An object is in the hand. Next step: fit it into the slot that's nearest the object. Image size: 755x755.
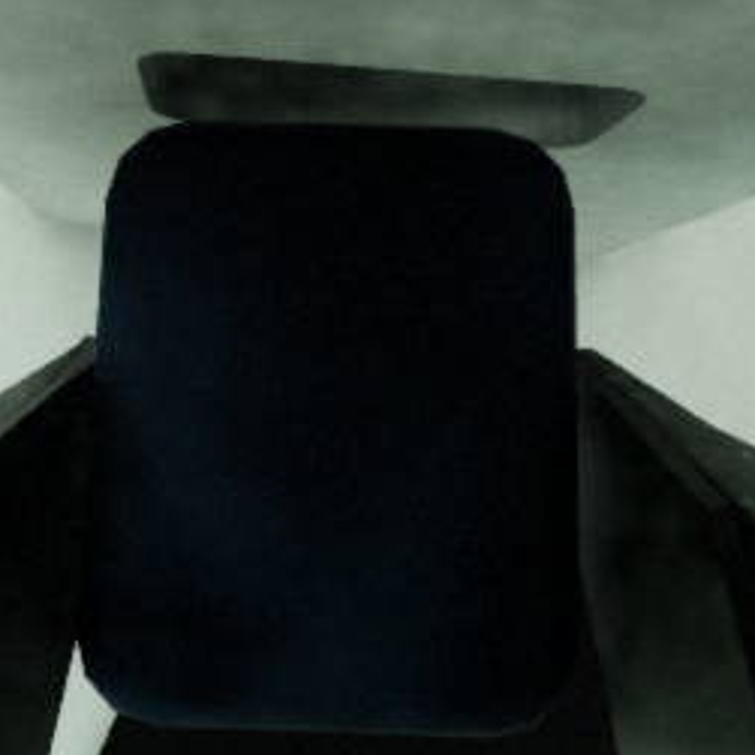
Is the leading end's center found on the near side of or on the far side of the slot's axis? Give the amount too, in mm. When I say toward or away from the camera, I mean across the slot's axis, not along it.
Far side, 11.6 mm
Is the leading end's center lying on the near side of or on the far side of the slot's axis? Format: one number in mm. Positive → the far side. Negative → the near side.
11.6
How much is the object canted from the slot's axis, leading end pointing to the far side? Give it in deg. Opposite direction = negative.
-2.9
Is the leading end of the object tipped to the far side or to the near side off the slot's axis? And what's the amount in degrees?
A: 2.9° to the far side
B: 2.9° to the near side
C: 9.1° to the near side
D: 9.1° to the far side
B
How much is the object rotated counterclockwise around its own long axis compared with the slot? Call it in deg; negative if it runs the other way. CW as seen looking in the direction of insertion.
5.7
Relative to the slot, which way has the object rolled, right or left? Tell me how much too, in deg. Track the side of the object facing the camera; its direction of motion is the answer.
Left, 5.7°
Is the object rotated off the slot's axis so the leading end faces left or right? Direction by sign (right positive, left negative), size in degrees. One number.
-1.1
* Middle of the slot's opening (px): [384, 106]
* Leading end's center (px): [342, 137]
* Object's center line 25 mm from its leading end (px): [337, 302]
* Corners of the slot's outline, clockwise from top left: [131, 48], [663, 90], [578, 151], [153, 119]
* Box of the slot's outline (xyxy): [131, 48, 663, 151]
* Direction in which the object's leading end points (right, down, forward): [0.03, -0.99, 0.17]
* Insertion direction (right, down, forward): [0.05, -0.98, 0.21]
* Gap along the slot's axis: 1.6 mm
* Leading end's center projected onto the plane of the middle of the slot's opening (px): [342, 127]
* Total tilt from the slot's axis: 3.1°
